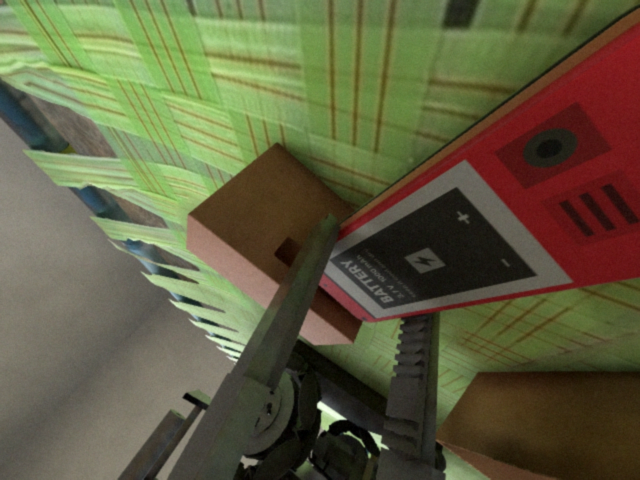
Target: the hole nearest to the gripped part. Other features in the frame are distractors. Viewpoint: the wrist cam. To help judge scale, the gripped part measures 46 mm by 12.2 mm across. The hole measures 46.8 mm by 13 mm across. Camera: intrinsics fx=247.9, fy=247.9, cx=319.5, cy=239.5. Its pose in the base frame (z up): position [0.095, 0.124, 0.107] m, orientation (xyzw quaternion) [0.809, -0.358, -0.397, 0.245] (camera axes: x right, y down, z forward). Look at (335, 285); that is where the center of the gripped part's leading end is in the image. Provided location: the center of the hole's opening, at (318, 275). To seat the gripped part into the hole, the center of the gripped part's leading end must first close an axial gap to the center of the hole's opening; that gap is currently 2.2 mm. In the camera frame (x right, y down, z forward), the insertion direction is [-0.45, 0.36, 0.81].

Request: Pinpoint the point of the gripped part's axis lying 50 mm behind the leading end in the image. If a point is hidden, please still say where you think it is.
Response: (419, 251)
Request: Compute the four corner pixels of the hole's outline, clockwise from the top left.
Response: (288, 235), (358, 293), (348, 314), (273, 254)
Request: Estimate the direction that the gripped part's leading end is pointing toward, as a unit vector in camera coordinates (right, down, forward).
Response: [-0.51, 0.37, 0.78]
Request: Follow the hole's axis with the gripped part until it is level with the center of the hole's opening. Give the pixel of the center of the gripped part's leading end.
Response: (332, 286)
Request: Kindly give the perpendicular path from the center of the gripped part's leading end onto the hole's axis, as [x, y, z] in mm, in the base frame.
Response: [0.3, 9.5, 0.0]
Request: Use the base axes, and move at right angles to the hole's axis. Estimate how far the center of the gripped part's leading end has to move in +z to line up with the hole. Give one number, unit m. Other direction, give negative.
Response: 0.0000
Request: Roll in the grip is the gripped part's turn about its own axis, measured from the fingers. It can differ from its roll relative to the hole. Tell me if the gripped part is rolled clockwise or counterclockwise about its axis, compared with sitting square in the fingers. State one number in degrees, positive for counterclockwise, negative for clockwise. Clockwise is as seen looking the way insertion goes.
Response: -9
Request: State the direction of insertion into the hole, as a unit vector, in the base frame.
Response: [-1.00, 0.03, 0.00]
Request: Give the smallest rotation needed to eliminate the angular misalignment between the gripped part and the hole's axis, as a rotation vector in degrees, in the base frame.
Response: [0, -3, 3]
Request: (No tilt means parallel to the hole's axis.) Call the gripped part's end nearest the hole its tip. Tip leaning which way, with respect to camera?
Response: Toward the camera.
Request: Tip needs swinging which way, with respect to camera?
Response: Away from the camera.
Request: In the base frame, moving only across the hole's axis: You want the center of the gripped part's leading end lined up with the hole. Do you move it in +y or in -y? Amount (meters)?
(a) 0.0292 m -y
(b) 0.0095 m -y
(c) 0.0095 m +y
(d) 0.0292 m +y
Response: c
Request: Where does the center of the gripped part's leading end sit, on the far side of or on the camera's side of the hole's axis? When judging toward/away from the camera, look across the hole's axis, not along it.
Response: Far side
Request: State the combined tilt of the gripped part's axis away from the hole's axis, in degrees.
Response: 4°
